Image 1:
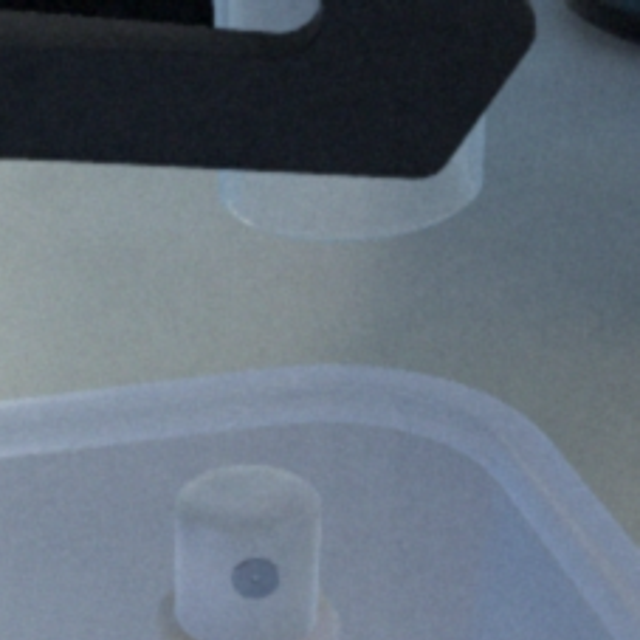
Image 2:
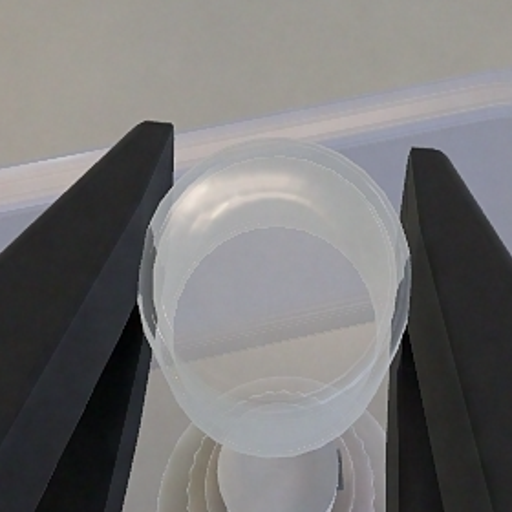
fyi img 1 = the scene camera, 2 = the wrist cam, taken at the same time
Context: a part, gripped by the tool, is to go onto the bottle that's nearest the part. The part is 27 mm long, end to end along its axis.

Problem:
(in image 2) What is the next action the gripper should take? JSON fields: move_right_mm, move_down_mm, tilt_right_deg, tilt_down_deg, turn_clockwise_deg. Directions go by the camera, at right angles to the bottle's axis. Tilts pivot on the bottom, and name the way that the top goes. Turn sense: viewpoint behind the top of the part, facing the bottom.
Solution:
{"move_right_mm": -0.1, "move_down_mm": 7.9, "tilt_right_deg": -1, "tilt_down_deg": -2, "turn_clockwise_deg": 0}

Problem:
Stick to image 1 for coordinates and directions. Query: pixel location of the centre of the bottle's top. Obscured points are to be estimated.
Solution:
(248, 495)

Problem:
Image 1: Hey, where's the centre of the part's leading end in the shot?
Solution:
(348, 191)

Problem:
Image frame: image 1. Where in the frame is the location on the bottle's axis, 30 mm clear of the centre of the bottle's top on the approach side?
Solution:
(254, 201)

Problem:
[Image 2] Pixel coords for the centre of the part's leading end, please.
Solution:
(274, 331)

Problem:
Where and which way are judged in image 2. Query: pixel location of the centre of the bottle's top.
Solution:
(278, 467)

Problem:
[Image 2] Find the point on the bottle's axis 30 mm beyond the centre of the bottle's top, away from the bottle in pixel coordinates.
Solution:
(272, 423)

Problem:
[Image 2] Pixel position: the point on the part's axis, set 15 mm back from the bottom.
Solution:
(275, 299)

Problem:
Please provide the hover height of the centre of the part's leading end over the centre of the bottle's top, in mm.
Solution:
31

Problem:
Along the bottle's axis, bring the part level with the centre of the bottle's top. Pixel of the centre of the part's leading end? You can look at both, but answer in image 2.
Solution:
(279, 391)

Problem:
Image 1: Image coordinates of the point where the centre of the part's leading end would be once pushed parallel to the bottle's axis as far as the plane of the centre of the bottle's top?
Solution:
(333, 495)

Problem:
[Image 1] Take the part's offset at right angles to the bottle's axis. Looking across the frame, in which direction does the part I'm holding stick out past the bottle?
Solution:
To the right.

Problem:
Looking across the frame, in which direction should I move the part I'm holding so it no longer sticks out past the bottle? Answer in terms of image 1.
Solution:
To the left.
